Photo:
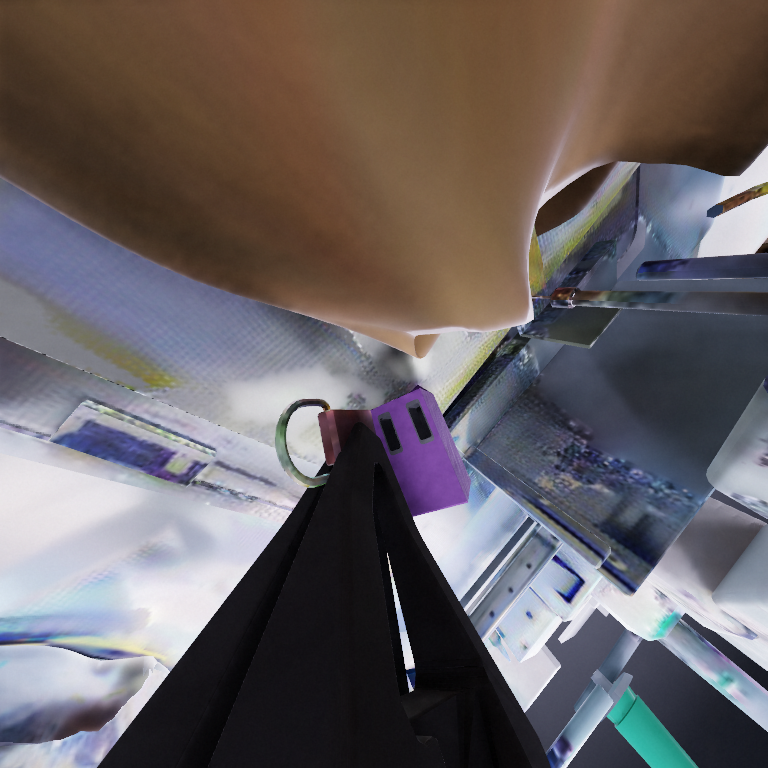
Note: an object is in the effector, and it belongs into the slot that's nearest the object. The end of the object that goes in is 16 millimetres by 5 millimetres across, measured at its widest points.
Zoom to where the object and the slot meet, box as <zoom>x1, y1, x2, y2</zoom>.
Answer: <zoom>230, 350, 450, 570</zoom>
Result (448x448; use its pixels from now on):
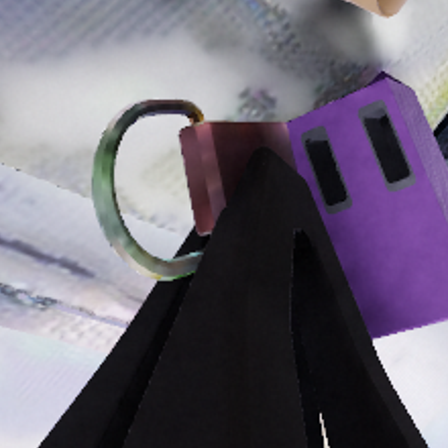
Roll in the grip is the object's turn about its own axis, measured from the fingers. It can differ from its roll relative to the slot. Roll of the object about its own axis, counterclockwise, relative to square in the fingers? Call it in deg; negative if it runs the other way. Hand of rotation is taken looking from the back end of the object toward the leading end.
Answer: -7
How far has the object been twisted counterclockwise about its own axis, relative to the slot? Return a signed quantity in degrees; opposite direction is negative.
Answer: -7
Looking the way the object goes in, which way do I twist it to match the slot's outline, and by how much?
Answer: Counterclockwise, 7°
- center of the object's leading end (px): (286, 161)
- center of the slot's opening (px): (325, 169)
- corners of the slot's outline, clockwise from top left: (303, 140), (324, 132), (348, 199), (327, 207)
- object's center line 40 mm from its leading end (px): (140, 188)
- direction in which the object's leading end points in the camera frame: [0.39, 0.10, 0.92]
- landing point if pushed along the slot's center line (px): (324, 156)
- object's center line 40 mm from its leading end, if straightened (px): (140, 180)
